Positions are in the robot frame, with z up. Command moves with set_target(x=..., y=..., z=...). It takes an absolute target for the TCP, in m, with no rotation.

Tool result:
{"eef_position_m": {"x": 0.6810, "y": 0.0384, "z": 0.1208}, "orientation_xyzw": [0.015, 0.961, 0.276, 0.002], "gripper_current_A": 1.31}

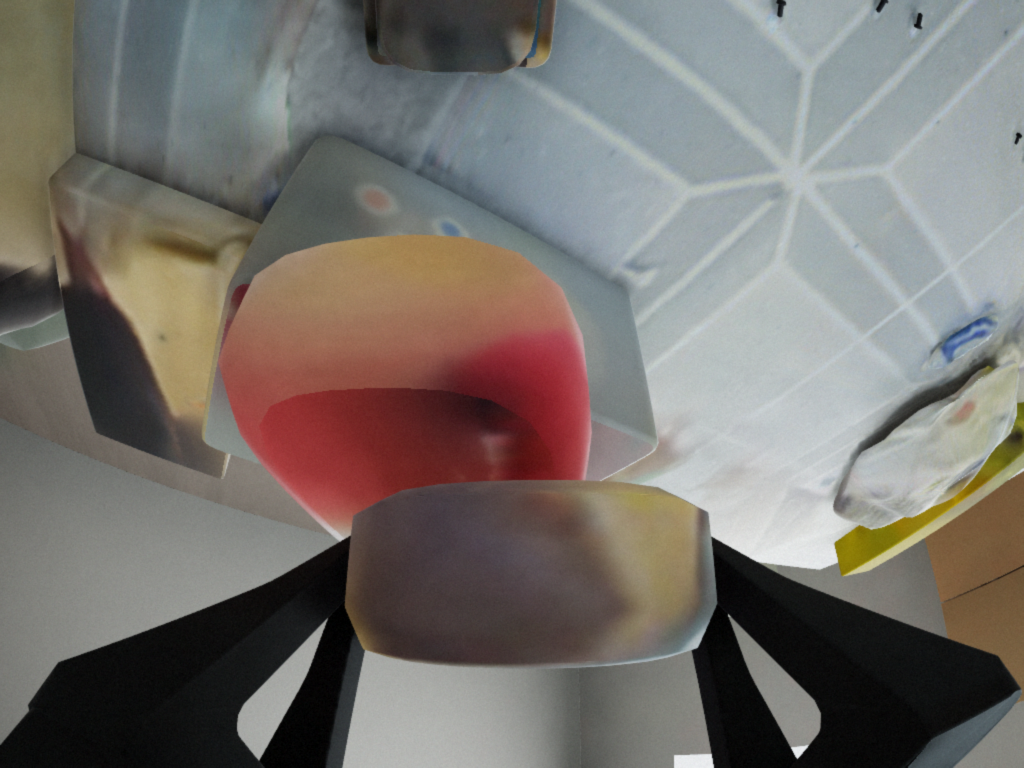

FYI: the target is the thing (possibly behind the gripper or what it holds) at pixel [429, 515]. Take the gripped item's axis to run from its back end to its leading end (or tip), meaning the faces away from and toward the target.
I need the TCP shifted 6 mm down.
set_target(x=0.6810, y=0.0384, z=0.1148)
